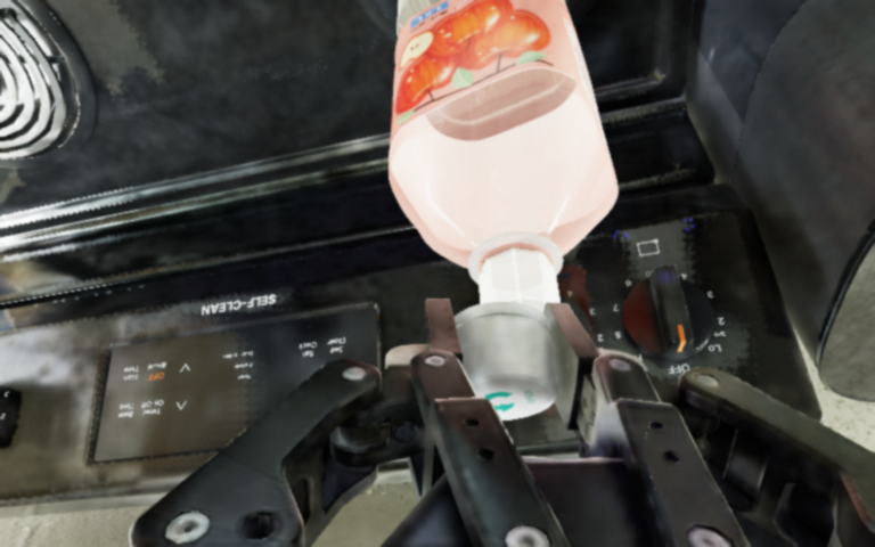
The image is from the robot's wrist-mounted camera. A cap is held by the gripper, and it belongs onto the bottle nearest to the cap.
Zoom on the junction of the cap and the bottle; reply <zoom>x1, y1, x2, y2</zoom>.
<zoom>390, 230, 660, 500</zoom>
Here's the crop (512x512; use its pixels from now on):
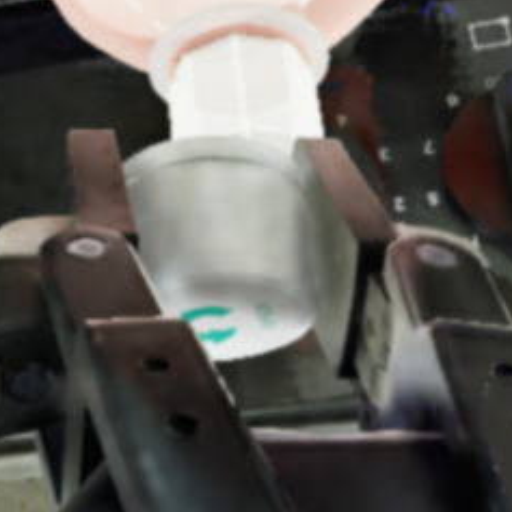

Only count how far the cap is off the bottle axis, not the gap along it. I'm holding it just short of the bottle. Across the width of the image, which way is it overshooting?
To the left.

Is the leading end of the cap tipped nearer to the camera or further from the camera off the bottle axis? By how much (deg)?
1° nearer

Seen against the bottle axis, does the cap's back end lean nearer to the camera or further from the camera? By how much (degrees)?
1° further

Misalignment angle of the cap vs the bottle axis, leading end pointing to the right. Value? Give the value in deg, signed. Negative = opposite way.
-1

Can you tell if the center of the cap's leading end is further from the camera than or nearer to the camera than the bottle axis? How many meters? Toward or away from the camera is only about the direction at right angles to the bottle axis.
0.010 m nearer

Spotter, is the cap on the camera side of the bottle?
Yes
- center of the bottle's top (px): (249, 168)
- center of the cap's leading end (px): (204, 188)
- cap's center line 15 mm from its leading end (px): (213, 273)
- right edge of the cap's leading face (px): (304, 178)
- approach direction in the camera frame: [-0.01, -0.79, 0.62]
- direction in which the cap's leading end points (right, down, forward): [-0.02, -0.79, 0.61]
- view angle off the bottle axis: 57°

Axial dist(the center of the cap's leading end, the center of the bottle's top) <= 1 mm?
no
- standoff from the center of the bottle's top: 0.009 m
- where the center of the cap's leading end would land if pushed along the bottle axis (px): (200, 141)
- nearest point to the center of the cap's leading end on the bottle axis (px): (255, 214)
